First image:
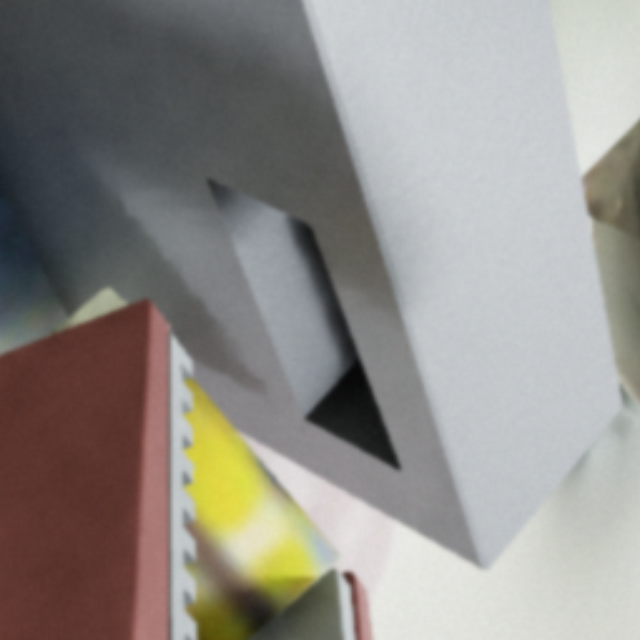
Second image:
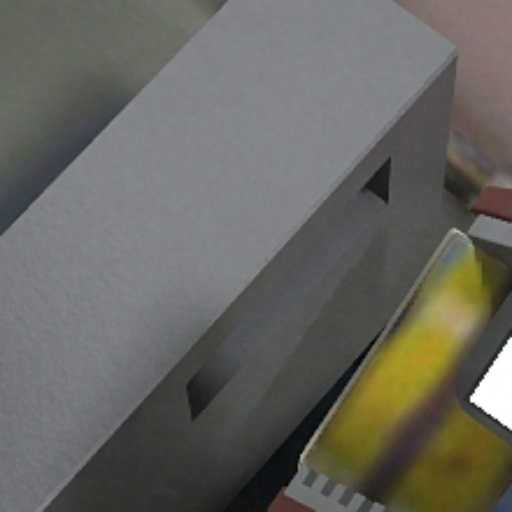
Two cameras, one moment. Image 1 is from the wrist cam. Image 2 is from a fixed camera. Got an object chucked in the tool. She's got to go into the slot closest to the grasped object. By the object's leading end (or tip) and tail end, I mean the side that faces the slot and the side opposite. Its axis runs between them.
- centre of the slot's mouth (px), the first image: [309, 332]
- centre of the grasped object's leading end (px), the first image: [228, 424]
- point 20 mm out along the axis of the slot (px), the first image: [178, 474]
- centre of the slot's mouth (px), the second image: [291, 289]
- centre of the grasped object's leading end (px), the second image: [374, 348]
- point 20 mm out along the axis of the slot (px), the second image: [419, 386]
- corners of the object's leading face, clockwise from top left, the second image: [452, 226], [455, 231], [295, 474], [297, 459]
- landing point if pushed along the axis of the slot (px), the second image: [293, 286]
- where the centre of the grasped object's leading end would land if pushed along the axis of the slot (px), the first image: [310, 335]

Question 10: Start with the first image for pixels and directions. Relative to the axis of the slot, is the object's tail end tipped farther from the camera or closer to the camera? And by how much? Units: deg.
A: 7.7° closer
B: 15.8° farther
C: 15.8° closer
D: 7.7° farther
B

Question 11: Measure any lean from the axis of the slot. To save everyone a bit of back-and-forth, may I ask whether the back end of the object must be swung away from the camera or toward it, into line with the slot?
Toward

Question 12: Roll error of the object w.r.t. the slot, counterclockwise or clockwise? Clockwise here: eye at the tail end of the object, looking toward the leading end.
counterclockwise

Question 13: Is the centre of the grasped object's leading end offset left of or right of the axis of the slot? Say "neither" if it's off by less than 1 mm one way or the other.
neither

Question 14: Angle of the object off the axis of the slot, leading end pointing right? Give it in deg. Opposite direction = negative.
6.0

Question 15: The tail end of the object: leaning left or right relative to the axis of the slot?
left

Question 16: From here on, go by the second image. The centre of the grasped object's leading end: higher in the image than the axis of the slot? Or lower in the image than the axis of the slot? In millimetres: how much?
0 mm
